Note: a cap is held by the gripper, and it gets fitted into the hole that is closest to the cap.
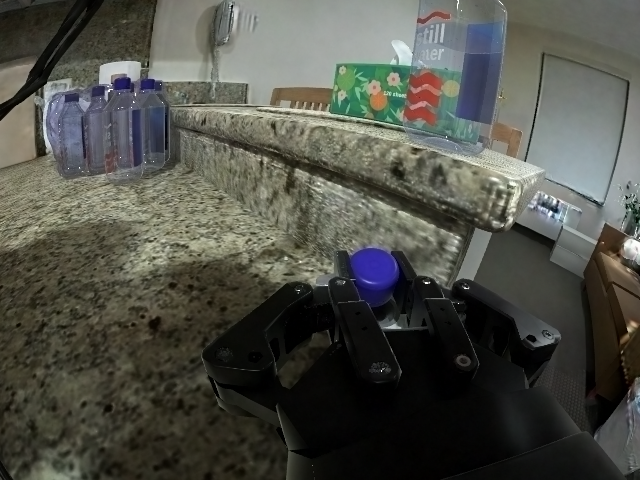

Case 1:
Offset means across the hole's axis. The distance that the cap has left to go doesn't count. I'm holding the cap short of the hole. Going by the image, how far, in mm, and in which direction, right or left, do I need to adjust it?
5.6 mm, right
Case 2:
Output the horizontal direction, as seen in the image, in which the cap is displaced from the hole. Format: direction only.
left
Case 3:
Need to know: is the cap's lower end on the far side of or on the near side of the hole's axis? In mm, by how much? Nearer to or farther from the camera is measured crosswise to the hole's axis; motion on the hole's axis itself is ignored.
near side, 3.5 mm
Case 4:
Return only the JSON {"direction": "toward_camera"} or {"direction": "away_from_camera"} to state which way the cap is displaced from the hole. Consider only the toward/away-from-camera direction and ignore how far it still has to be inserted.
{"direction": "toward_camera"}
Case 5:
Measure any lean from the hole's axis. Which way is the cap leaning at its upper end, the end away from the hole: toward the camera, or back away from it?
Toward the camera
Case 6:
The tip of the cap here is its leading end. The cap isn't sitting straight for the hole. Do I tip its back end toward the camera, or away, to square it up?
Away
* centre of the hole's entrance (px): (372, 308)
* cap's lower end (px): (369, 286)
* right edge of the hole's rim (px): (395, 314)
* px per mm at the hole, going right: 1.5
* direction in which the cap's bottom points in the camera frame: [0.00, 0.70, 0.71]
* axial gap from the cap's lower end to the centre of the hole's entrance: 17.8 mm
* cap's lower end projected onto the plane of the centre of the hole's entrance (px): (363, 309)
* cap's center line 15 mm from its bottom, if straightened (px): (374, 265)
